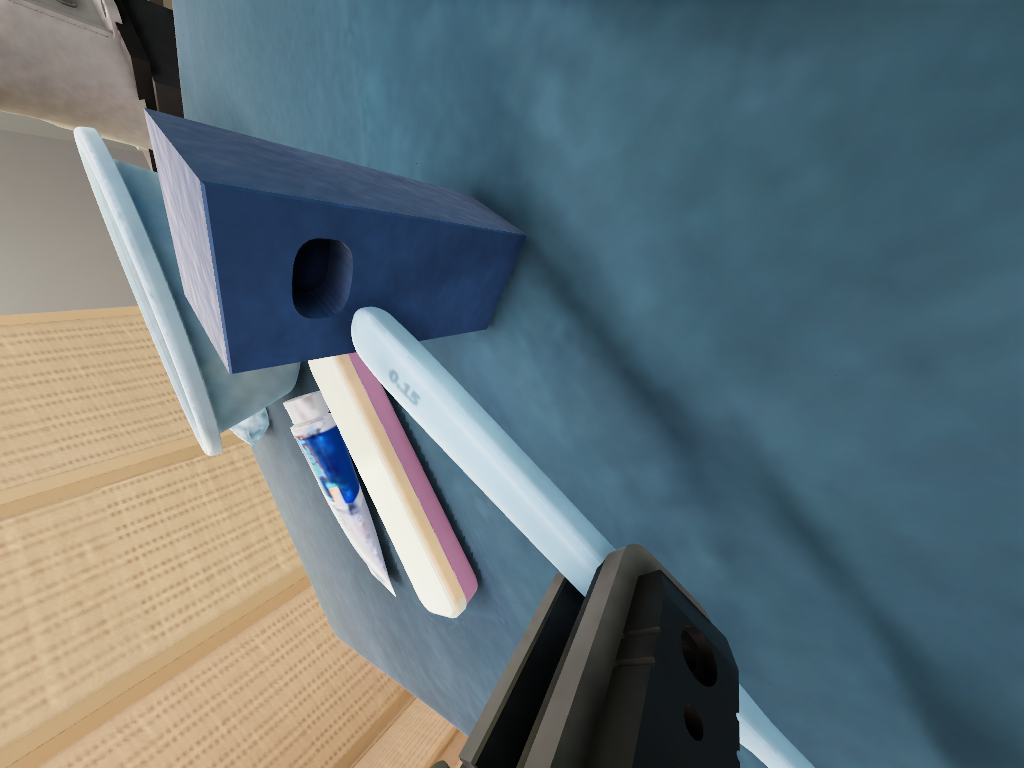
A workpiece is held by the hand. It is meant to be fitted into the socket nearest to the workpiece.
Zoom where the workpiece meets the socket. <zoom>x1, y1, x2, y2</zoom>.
<zoom>180, 190, 460, 470</zoom>
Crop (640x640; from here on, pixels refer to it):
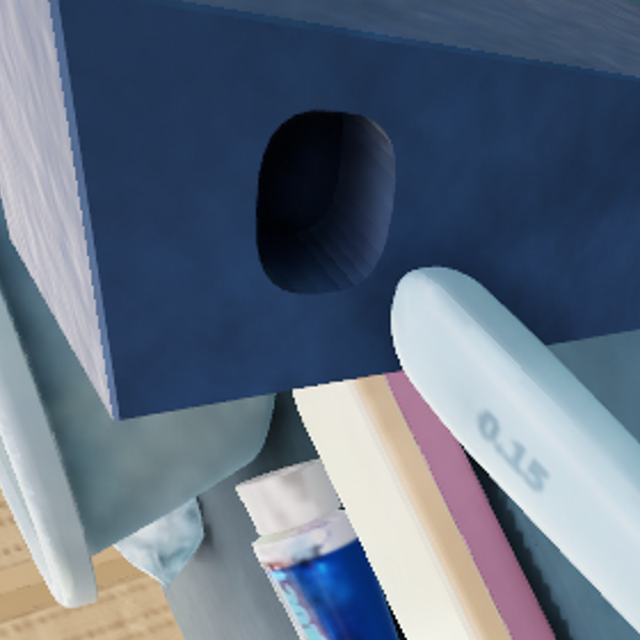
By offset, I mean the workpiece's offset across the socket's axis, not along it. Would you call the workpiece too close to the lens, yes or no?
No
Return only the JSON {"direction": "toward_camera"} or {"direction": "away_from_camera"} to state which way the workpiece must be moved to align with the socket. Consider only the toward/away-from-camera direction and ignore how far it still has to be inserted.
{"direction": "toward_camera"}
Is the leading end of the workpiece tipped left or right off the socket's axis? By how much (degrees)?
left, 1 degree
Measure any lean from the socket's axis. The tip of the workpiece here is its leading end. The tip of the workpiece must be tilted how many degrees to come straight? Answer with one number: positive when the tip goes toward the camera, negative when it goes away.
-13°
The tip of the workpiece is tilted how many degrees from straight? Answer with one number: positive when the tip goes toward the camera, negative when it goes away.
+13°
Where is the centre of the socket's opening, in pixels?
(328, 209)
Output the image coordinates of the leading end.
(403, 286)
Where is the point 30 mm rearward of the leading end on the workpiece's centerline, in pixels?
(587, 487)
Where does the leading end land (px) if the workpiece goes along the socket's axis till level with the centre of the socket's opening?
(383, 264)
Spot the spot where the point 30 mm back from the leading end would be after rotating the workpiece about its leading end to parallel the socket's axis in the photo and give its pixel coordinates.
(565, 471)
